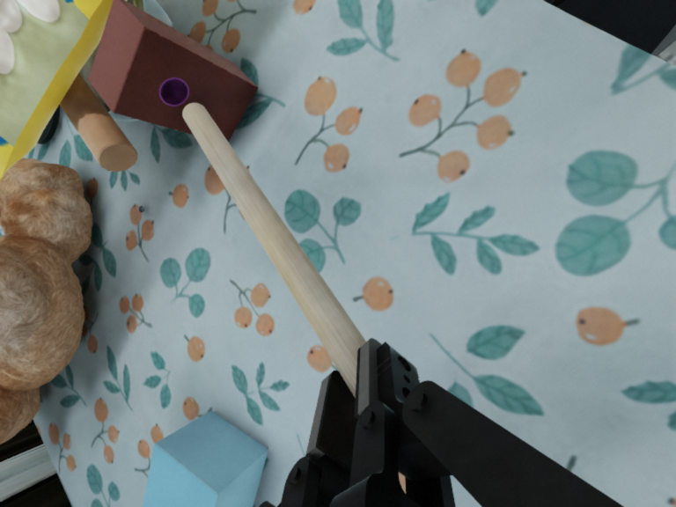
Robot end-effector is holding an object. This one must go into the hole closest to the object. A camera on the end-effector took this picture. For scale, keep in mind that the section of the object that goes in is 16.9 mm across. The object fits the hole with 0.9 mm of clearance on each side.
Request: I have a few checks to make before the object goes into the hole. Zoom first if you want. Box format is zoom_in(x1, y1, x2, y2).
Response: zoom_in(120, 30, 270, 180)
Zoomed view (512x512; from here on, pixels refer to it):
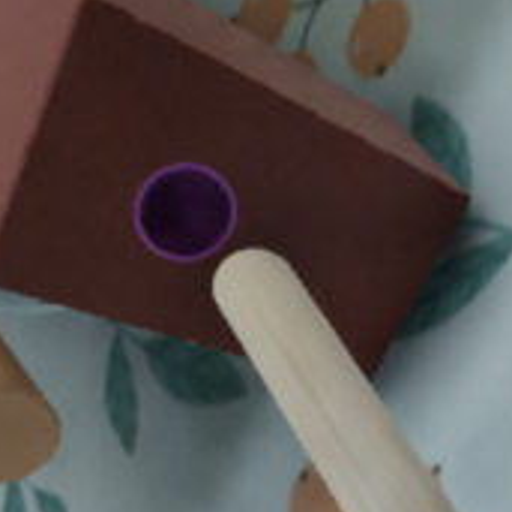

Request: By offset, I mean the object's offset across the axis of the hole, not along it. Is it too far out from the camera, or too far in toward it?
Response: Too far out from the camera, 6.6 mm.

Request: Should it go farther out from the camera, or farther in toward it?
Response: Farther in toward the camera, 6.6 mm.

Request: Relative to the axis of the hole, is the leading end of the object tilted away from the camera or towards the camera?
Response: Away

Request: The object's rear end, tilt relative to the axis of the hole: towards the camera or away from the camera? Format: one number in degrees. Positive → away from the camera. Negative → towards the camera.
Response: -9

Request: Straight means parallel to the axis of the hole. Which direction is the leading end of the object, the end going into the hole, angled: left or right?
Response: right

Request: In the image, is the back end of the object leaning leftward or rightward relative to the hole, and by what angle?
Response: Leftward, 5°

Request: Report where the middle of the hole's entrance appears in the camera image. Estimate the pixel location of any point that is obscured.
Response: [186, 213]

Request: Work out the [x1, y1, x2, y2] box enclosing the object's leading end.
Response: [211, 246, 295, 324]

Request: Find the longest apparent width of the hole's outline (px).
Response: 91

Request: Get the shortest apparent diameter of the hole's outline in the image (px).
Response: 86

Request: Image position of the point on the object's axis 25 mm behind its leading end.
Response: [297, 352]

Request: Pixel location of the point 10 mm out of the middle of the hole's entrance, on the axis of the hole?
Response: [210, 241]

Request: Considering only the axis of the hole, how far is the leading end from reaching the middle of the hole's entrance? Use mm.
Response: 19.1 mm

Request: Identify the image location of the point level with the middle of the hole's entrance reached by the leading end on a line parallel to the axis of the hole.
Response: [209, 233]

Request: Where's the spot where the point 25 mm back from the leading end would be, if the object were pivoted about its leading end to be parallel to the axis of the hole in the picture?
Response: [317, 359]
